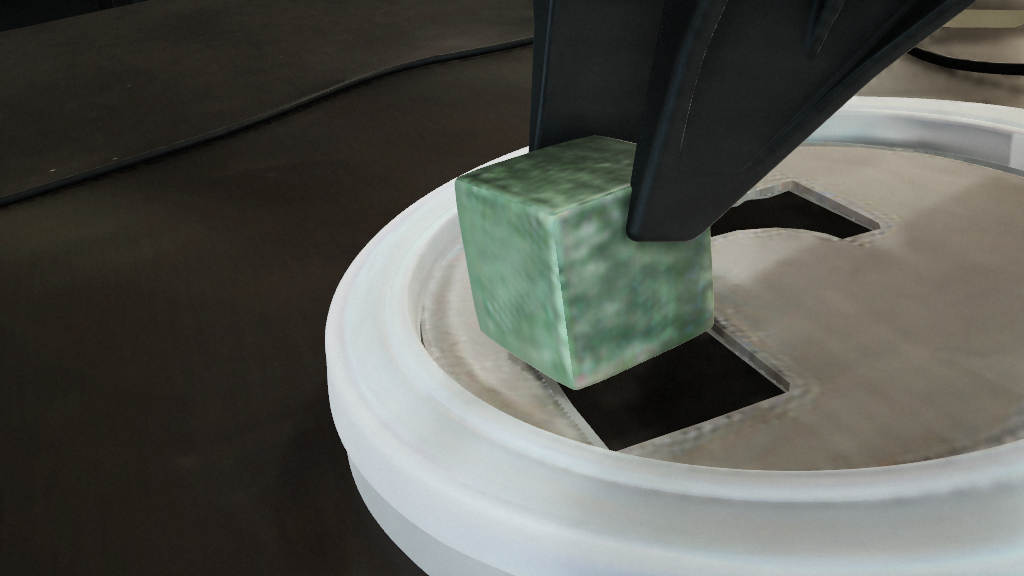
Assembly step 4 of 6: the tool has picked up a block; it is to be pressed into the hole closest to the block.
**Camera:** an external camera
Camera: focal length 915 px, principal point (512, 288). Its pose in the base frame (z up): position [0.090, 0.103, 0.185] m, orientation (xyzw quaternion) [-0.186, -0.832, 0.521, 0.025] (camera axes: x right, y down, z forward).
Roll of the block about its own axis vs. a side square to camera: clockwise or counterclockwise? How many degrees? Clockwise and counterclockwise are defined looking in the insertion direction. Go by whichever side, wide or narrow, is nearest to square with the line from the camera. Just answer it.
34° counterclockwise
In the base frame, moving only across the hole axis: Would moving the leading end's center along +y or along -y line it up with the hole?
+y
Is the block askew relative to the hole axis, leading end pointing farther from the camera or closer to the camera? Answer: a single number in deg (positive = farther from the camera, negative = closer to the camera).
-3
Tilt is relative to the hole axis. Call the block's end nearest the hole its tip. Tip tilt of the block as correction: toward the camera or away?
As correction, the tip should be tilted 3° away from the camera.
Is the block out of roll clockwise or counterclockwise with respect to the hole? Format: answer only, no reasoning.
Counterclockwise
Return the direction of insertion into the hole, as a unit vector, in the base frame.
[0.00, 0.00, -1.00]
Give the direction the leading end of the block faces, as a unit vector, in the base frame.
[0.03, 0.05, -1.00]
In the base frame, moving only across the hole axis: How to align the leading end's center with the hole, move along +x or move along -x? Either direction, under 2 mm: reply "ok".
-x
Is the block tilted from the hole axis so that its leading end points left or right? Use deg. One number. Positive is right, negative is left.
0
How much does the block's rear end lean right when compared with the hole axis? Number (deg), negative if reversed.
0
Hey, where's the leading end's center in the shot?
(593, 332)
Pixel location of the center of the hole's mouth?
(648, 368)
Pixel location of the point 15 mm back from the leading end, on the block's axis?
(584, 251)
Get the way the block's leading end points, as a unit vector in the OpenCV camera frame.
[0.14, 0.90, 0.40]
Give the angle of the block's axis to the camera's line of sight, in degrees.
63
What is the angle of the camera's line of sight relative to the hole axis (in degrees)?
57
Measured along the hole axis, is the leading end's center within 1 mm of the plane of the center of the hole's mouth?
No
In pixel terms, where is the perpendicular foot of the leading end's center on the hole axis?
(644, 326)
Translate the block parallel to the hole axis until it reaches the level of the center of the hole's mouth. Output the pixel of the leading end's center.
(599, 373)
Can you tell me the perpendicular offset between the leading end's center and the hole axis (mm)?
8.6
